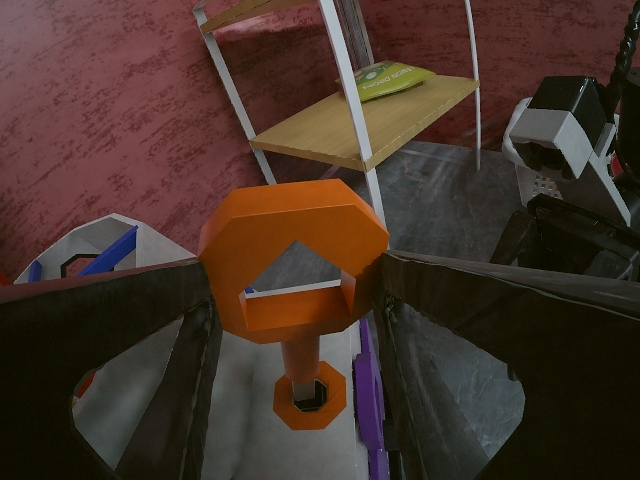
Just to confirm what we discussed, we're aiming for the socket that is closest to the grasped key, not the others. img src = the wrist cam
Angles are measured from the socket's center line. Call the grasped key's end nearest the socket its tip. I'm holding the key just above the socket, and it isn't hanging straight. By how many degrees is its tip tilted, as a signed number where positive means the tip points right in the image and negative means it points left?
-15°
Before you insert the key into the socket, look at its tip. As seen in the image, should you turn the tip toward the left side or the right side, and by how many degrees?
The right side, 15 degrees
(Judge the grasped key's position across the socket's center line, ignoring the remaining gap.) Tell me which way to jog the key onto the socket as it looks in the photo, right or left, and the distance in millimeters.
Right, 1.6 millimeters
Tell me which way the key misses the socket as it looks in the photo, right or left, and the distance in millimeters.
Left, 1.6 millimeters
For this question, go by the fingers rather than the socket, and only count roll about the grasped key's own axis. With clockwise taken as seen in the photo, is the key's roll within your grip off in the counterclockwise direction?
Yes
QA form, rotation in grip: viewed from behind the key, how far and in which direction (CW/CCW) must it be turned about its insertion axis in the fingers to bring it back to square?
9° CW
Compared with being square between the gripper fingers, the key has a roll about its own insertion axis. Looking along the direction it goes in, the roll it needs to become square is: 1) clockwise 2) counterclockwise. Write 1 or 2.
1
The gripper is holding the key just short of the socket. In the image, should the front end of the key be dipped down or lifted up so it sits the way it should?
up
